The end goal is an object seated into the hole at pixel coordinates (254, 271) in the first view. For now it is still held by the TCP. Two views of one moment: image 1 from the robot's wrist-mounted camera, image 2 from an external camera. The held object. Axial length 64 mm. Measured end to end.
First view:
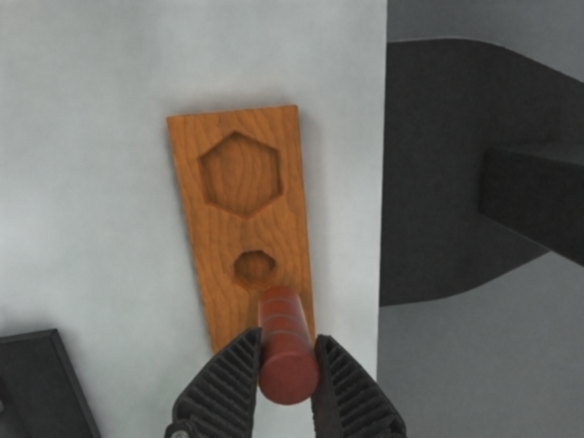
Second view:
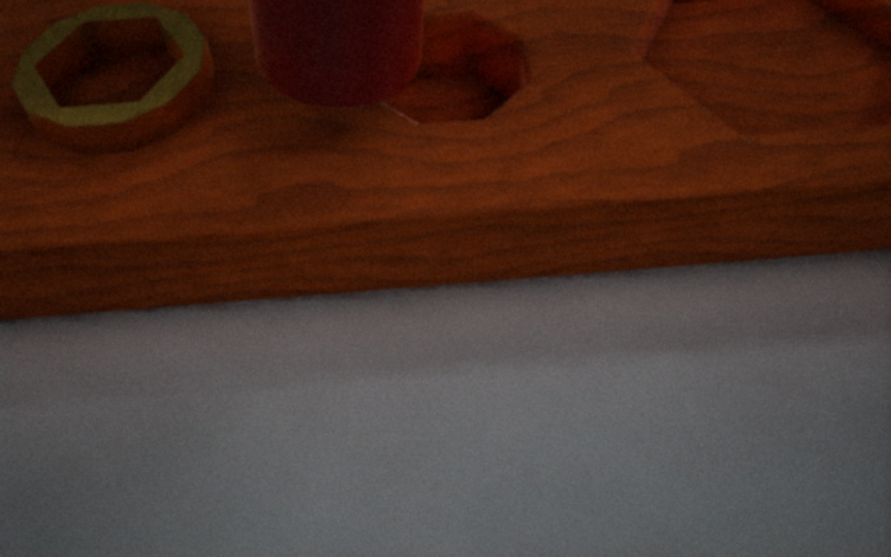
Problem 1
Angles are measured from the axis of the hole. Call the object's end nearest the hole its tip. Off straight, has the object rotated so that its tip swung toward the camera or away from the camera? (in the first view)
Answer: Away from the camera

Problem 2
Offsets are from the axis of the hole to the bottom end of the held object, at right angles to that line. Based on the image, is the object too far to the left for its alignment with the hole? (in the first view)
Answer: No

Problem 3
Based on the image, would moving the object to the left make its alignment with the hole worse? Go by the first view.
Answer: No

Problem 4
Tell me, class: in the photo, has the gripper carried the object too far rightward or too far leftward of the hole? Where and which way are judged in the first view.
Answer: It has carried it too far rightward.

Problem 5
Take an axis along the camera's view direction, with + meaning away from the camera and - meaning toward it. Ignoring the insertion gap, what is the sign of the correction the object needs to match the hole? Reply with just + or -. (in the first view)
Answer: -

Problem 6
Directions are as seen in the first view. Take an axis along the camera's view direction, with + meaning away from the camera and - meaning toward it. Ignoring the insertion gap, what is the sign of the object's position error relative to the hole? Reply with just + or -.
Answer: +
